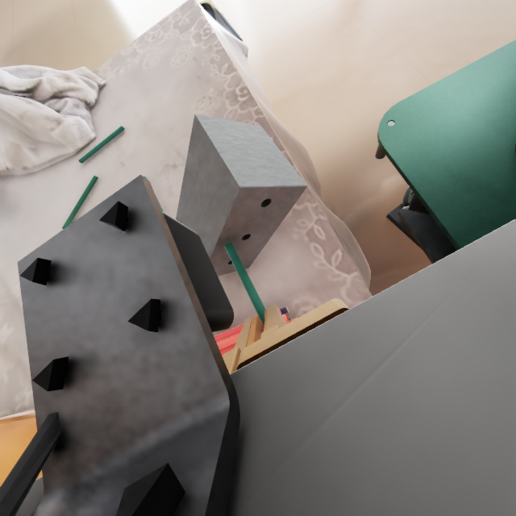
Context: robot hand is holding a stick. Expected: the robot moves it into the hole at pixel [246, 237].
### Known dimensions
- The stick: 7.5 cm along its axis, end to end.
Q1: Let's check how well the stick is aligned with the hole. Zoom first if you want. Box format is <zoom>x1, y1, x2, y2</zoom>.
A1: <zoom>170, 210, 270, 310</zoom>
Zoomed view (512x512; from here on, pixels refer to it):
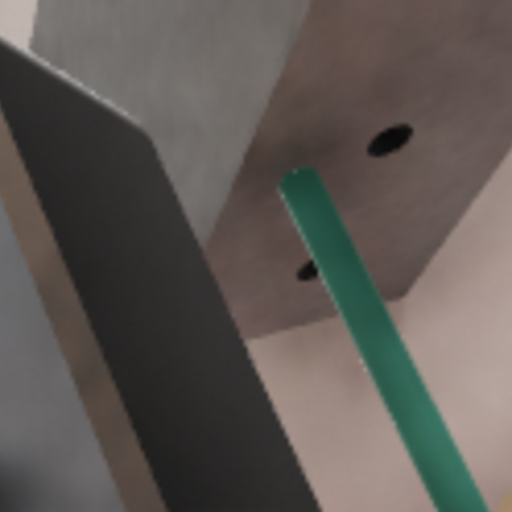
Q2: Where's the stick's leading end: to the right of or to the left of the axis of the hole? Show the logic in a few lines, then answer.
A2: Leading end at (296, 177), hole at (390, 140)
Gap along the axis ≈ 2.4 mm
Pushed straight in, it lands at (287, 161)
Its miss has a component of 99.8 px to the left
Scale that way ≈ 8.35 px/mm
Offset = 99.8 / 8.35 = 12.0 mm
So: Left
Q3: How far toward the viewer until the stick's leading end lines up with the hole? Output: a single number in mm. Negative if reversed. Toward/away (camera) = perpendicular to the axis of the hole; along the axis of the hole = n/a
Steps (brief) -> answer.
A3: Leading end at (296, 177), hole at (390, 140)
Gap along the axis ≈ 2.4 mm
Pushed straight in, it lands at (287, 161)
Its miss has a component of 30.3 px toward the viewer
Scale that way ≈ 3.91 px/mm
Offset = 30.3 / 3.91 = 7.7 mm
So: -7.7
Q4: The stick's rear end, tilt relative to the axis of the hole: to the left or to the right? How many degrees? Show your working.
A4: Leading end at (296, 177)
30 mm back along its center line: (409, 404)
If it were straight, that would be at (412, 401)
The difference has a component of 4.6 px to the left
At about 9.42 px/mm, that's 4.6 / 9.42 = 0.5 mm
Its rear end leans asin(0.5 / 30) = 1° that way, so its leading end points to the right
So: Left, 1 degree
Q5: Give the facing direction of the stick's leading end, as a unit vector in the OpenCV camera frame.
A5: [-0.45, -0.83, 0.33]
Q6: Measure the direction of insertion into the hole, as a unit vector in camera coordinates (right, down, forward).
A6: [-0.46, -0.81, 0.35]
